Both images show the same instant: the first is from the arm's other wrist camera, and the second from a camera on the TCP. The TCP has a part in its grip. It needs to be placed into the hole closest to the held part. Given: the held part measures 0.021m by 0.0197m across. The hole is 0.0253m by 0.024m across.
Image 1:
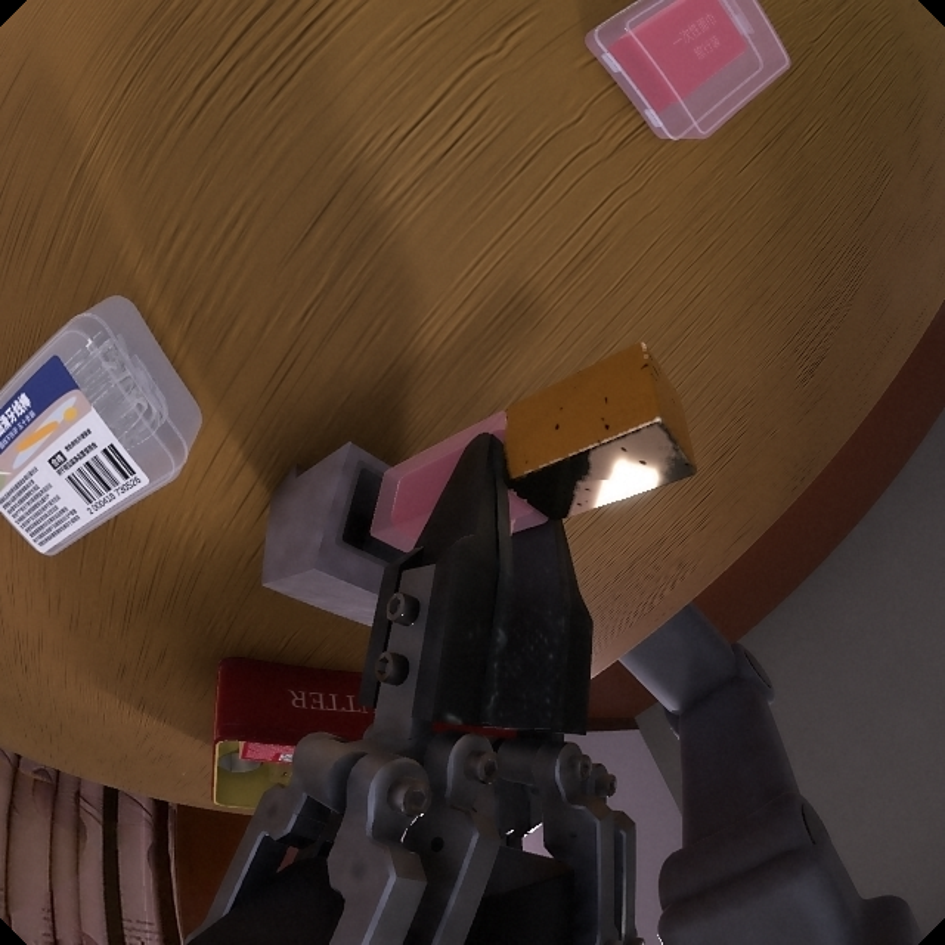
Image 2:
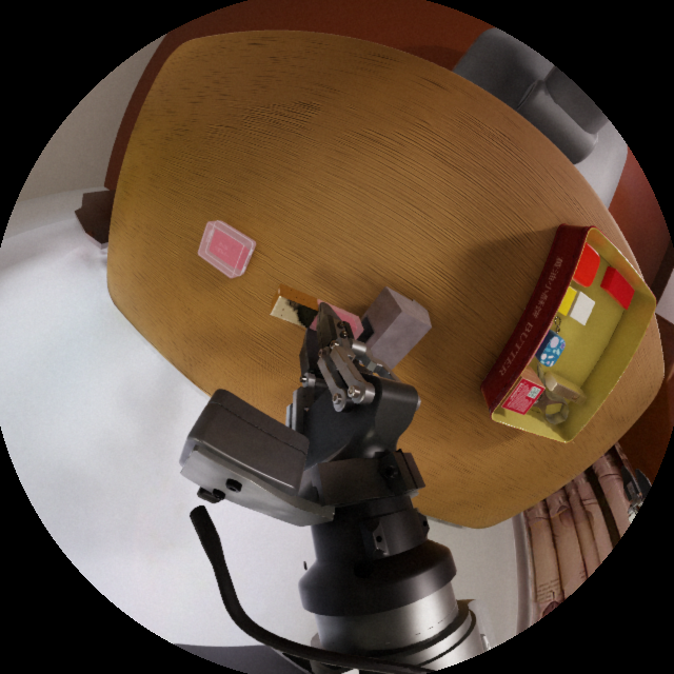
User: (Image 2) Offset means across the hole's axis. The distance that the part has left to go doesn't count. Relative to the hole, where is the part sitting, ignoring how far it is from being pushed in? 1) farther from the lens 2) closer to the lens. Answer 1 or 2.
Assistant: 2
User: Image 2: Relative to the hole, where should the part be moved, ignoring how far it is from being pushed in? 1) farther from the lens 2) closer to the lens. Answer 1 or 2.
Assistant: 1
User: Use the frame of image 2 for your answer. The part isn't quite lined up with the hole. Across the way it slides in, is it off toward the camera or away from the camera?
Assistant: toward
